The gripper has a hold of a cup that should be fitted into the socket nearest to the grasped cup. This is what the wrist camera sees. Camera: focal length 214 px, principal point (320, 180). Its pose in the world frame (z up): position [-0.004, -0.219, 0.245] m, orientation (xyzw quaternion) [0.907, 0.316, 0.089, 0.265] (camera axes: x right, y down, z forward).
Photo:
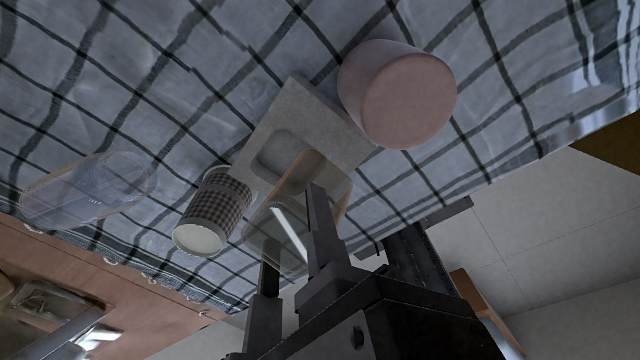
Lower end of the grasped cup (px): (315, 184)
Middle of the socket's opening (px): (288, 165)
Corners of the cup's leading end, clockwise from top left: (309, 142), (358, 183), (319, 220), (275, 185)
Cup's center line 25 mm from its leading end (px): (309, 195)
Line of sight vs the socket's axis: 30°
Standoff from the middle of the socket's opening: 10 mm
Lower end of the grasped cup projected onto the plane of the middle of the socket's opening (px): (315, 179)

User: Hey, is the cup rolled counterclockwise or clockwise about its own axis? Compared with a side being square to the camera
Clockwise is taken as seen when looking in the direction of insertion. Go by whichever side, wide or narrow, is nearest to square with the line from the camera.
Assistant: Clockwise

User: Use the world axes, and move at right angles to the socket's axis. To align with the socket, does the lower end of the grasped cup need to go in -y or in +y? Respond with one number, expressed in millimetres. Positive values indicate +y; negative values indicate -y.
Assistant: -3

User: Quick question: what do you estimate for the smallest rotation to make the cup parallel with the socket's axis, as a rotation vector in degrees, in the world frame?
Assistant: [-1, 14, 0]

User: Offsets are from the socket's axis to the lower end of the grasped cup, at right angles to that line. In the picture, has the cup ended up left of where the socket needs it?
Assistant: No

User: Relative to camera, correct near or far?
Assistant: Near

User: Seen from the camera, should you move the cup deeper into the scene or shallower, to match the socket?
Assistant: Shallower

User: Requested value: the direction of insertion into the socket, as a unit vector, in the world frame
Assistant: [0.00, 0.00, -1.00]

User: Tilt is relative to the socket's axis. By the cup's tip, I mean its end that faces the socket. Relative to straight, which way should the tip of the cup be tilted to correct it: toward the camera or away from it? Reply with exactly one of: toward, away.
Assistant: toward

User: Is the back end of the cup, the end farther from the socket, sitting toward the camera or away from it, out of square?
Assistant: Toward the camera

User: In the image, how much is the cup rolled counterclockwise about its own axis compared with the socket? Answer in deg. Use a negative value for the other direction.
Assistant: 1

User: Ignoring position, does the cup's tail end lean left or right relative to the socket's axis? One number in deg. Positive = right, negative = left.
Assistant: -13

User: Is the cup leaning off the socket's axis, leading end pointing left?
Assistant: No
